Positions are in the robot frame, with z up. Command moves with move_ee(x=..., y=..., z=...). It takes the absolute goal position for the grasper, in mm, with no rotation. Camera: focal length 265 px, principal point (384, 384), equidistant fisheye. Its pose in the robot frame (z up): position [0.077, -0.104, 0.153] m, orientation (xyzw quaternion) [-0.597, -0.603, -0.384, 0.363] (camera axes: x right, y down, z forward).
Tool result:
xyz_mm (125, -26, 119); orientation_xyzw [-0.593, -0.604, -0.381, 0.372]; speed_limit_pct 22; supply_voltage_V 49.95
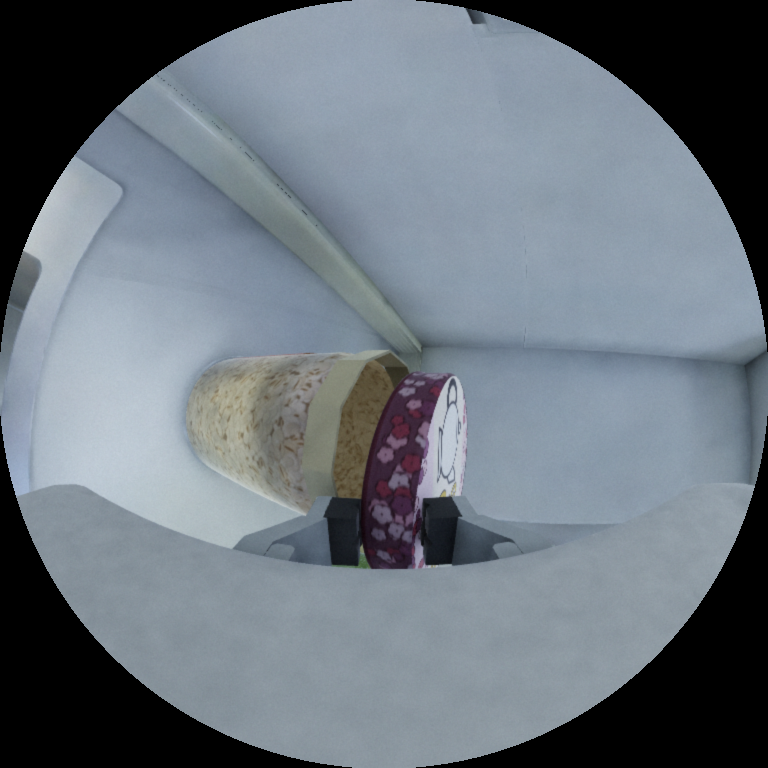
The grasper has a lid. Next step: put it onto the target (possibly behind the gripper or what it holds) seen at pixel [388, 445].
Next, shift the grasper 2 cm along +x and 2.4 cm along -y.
move_ee(x=145, y=-50, z=119)

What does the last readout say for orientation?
[-0.593, -0.604, -0.381, 0.372]

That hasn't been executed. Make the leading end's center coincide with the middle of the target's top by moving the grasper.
move_ee(x=111, y=-26, z=105)
